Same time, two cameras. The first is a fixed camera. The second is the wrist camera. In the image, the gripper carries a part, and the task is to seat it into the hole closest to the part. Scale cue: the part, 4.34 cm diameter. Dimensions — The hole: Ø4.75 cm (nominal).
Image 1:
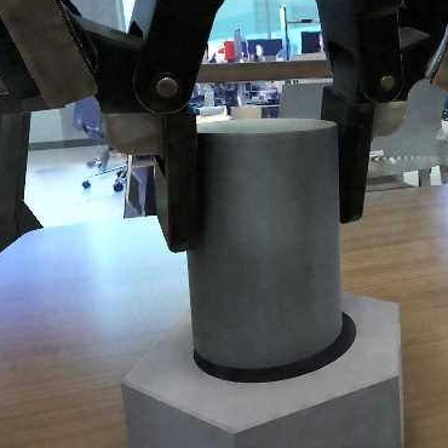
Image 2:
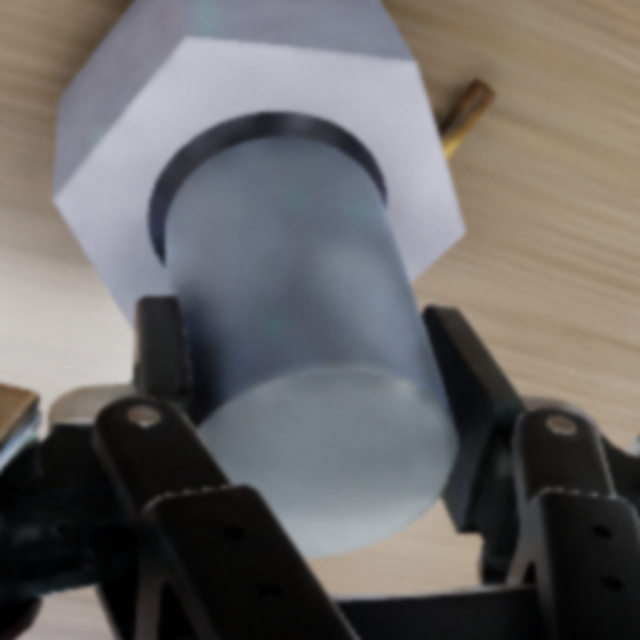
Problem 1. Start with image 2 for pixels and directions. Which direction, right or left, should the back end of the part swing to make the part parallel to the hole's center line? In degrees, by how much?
1 degree right
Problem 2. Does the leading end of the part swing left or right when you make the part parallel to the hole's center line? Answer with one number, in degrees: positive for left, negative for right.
1
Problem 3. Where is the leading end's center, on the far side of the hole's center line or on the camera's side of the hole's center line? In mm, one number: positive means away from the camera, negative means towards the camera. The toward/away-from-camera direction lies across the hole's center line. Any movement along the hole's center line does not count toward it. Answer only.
2.6
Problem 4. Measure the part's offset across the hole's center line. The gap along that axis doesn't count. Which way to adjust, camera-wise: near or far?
Near.
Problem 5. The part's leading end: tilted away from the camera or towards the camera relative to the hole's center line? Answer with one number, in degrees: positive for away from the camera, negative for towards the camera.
1
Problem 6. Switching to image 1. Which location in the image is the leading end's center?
[269, 329]
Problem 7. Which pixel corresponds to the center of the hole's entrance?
[277, 336]
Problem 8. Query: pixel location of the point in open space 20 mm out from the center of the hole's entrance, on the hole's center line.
[272, 273]
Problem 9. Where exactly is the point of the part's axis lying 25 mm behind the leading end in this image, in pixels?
[266, 250]
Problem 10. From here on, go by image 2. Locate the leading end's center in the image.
[275, 231]
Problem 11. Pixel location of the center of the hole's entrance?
[269, 216]
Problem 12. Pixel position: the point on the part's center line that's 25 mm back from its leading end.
[291, 314]
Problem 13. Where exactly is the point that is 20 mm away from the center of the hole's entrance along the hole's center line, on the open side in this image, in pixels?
[283, 281]
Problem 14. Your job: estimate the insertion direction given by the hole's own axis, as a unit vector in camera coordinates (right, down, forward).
[0.00, -0.69, 0.72]
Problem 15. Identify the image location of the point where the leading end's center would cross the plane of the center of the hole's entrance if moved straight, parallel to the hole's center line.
[274, 226]
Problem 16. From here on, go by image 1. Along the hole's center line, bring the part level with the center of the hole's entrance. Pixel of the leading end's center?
[270, 335]
